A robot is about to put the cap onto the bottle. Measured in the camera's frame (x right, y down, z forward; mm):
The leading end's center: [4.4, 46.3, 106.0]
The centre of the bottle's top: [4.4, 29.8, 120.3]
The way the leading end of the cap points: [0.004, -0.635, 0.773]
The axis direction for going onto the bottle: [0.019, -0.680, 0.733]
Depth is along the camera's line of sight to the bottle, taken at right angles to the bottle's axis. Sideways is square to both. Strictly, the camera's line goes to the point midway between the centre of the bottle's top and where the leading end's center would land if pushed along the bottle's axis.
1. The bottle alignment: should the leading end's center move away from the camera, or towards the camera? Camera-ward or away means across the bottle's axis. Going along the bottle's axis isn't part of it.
towards
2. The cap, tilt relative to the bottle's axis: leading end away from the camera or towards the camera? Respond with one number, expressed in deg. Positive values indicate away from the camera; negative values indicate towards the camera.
3
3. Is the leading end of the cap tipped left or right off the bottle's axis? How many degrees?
left, 1°
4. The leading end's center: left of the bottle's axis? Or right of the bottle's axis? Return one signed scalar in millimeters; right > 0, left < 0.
0
